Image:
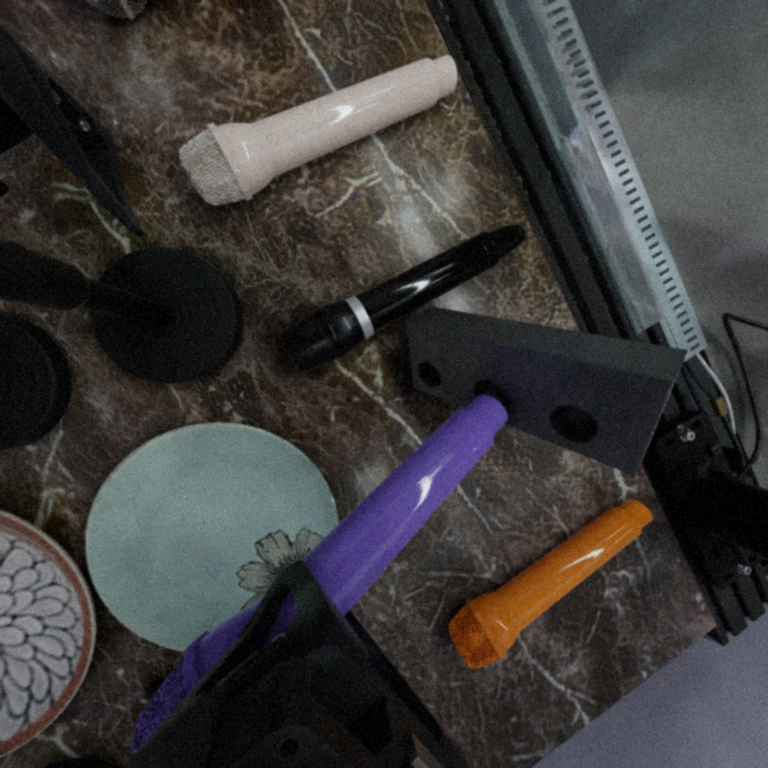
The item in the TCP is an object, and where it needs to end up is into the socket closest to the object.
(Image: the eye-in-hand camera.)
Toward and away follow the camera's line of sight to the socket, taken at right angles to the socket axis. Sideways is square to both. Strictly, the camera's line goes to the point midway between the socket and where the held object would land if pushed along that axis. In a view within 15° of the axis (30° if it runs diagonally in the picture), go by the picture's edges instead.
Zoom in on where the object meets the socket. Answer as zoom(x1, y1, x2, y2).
zoom(370, 340, 550, 520)
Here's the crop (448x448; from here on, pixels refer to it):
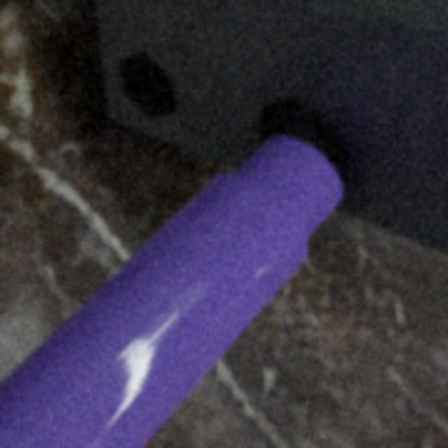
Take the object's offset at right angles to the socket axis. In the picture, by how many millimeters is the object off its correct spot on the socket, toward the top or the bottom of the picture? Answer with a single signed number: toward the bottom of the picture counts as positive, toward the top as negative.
+7.2 mm
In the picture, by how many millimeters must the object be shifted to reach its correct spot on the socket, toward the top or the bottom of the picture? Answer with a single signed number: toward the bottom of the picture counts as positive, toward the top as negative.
-7.2 mm
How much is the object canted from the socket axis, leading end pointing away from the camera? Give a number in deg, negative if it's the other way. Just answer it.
-12
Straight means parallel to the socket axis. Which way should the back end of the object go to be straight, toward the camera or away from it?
Toward the camera, by 12°.
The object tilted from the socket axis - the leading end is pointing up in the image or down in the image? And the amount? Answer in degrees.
1° up
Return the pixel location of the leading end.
(303, 169)
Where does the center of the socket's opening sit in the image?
(297, 138)
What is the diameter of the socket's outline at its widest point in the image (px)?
95
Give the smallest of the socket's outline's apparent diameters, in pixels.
66
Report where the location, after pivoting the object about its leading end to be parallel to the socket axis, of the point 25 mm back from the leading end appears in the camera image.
(253, 219)
